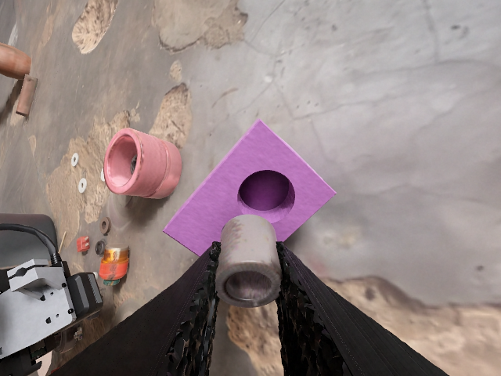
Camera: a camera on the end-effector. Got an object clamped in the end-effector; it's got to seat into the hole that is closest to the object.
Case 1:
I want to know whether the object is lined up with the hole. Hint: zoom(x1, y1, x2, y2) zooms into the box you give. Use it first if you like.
zoom(170, 70, 390, 290)
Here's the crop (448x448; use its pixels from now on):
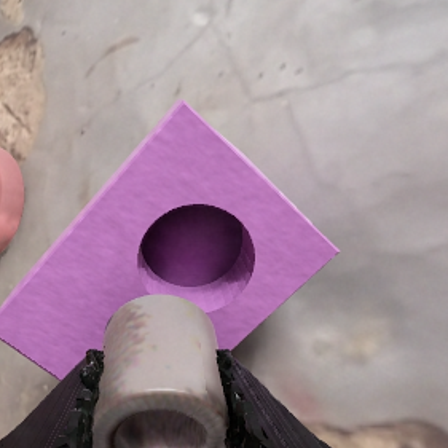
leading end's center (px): (159, 338)
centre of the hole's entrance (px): (196, 261)
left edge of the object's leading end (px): (104, 343)
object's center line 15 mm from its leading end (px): (160, 384)
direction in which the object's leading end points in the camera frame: [-0.01, -0.48, 0.88]
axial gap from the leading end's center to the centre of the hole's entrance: 15 mm
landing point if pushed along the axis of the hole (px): (159, 309)
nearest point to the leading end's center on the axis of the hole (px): (201, 284)
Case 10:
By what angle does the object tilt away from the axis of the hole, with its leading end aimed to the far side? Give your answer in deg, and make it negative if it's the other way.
-9
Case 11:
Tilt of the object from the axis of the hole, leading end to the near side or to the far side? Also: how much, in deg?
9 degrees to the near side
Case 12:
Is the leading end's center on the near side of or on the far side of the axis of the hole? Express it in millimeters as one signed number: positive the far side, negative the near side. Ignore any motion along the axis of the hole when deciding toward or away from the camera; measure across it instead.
13
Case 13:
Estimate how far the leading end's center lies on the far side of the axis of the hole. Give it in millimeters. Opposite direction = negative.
13
